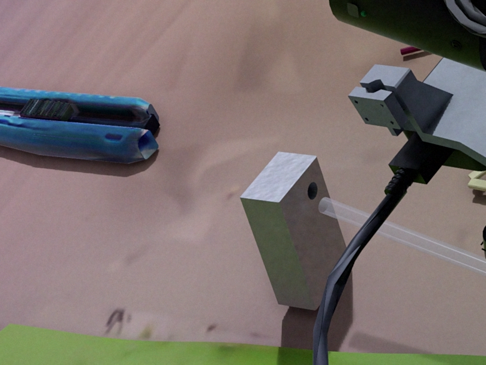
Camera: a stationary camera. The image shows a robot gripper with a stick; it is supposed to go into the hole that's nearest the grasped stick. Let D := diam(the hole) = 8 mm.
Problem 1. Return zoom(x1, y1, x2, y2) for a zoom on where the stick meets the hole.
zoom(280, 150, 380, 250)
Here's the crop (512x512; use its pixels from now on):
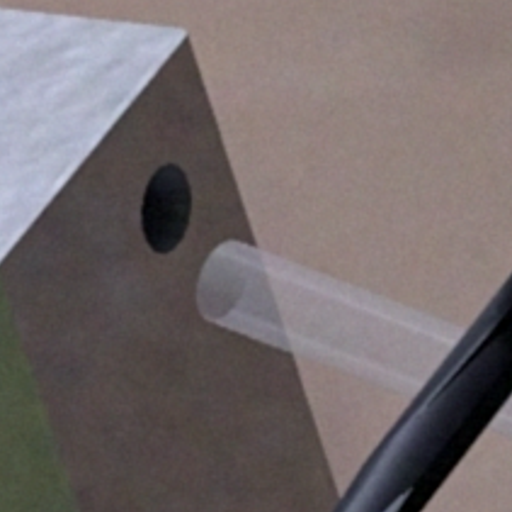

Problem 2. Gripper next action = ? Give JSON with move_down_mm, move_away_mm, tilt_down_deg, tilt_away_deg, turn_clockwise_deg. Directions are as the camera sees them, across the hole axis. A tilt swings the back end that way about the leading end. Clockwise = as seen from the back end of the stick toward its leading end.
{"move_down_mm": -5.6, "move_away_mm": 2.0, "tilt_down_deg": -11, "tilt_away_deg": 2, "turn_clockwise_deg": 0}
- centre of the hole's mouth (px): [166, 208]
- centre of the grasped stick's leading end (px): [222, 280]
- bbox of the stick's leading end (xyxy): [196, 240, 248, 320]
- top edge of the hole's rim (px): [172, 162]
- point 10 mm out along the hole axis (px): [261, 220]
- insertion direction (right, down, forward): [-0.81, -0.10, 0.58]
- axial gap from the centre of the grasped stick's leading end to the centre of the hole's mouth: 0.008 m
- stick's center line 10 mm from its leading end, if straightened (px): [318, 292]
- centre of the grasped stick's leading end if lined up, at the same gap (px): [242, 218]
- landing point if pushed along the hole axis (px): [146, 270]
